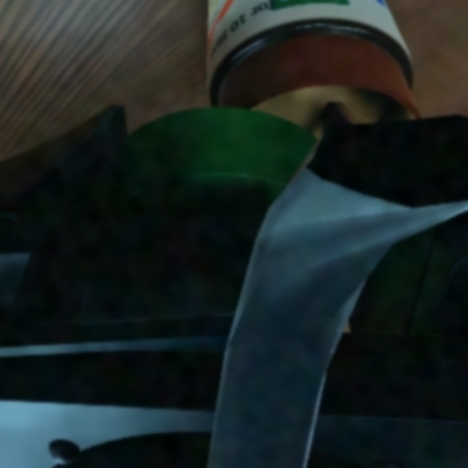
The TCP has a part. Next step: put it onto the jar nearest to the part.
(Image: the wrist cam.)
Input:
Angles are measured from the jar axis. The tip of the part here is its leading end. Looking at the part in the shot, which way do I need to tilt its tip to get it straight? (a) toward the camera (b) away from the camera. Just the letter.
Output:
a
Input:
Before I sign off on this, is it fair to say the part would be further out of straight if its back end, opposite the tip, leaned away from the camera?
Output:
No
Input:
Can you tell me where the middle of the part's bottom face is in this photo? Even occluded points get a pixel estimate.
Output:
[221, 186]
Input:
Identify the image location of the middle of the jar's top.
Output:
[318, 147]
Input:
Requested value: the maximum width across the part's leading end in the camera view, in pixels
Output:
228
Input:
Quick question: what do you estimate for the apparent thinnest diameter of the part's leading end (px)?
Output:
139
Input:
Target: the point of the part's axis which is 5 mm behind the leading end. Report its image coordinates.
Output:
[221, 201]
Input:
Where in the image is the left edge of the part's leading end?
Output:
[113, 192]
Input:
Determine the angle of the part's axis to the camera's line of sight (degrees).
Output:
54.7
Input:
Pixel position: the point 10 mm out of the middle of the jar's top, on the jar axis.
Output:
[324, 177]
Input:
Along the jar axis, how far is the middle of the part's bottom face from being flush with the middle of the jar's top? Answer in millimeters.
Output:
10.3 mm
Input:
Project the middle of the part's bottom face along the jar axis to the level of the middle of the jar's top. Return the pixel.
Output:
[220, 156]
